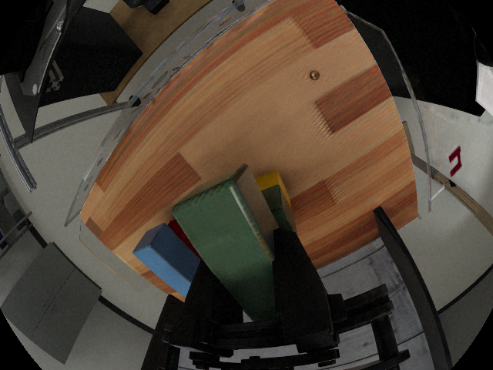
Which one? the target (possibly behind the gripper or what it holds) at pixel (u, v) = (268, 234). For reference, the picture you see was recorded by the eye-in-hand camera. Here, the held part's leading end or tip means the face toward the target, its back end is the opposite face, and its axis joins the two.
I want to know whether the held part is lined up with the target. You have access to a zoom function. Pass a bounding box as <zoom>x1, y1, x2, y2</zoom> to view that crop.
<zoom>110, 130, 340, 360</zoom>
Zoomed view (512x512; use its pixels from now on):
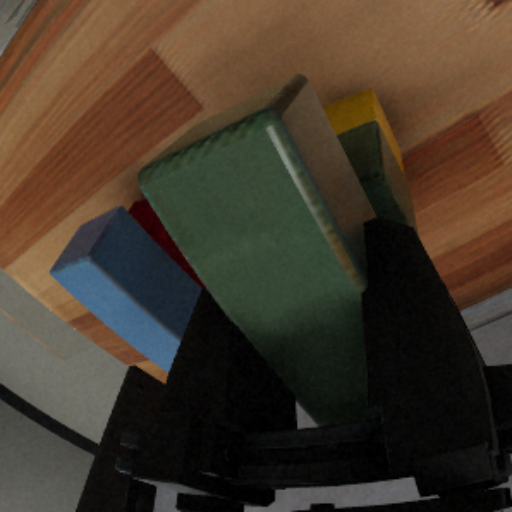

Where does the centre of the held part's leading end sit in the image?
x=331, y=254

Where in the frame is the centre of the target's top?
x=353, y=232

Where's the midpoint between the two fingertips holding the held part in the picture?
x=321, y=271

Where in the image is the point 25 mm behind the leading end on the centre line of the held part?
x=317, y=323

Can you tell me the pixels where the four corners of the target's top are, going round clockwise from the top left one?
x=276, y=214, x=380, y=170, x=426, y=246, x=332, y=280

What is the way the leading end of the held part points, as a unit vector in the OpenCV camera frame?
[0.17, -0.30, 0.94]

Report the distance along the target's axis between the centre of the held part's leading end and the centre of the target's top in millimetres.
8.6 mm

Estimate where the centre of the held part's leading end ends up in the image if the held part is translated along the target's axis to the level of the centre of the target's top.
x=332, y=230

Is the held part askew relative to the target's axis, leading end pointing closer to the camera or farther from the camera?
Farther

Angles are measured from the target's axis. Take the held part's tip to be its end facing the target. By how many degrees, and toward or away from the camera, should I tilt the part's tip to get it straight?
11 degrees, toward the camera.

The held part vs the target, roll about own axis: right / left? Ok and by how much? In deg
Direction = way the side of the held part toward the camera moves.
Right, 3°

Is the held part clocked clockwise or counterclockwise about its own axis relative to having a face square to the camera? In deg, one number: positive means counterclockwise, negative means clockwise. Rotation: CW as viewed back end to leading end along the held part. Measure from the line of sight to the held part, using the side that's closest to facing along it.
35

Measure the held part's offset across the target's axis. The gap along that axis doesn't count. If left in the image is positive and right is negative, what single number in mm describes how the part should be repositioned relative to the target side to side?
-5.5 mm

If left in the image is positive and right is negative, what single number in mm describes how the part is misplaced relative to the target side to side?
+5.5 mm

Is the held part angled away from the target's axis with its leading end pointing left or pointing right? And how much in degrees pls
Right, 5°

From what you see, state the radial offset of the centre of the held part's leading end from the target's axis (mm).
5.6 mm
